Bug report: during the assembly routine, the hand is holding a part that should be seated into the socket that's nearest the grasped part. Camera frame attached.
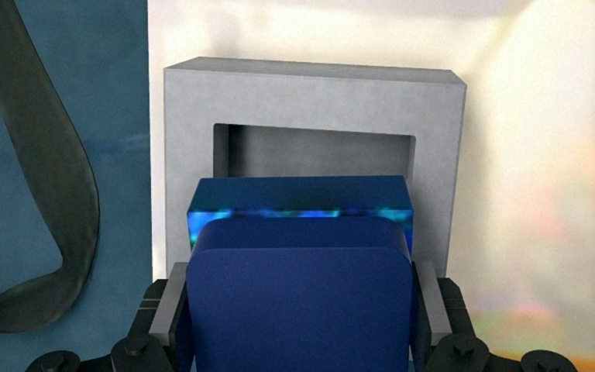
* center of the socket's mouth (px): x=308, y=225
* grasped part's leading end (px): x=303, y=263
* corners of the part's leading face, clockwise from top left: x=199, y=176, x=404, y=173, x=397, y=340, x=216, y=341
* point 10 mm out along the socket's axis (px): x=305, y=235
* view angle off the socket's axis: 20 degrees
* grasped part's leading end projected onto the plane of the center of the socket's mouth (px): x=306, y=254
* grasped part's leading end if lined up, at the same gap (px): x=306, y=233
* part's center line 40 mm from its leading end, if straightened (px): x=289, y=319

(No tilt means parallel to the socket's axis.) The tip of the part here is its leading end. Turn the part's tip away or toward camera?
away

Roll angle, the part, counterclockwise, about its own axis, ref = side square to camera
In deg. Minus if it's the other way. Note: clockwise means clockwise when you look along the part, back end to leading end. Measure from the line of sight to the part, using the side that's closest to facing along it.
+3

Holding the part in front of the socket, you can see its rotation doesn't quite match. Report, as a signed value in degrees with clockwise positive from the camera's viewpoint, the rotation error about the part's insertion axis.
-3 degrees

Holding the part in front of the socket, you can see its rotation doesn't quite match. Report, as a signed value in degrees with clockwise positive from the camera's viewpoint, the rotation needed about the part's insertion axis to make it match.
+3 degrees

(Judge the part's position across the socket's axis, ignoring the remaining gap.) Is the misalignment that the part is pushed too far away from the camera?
Yes

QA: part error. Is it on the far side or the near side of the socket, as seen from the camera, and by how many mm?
Far side, 10 mm

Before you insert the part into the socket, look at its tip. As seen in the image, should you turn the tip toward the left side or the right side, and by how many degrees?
The right side, 7 degrees
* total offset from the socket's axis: 10 mm
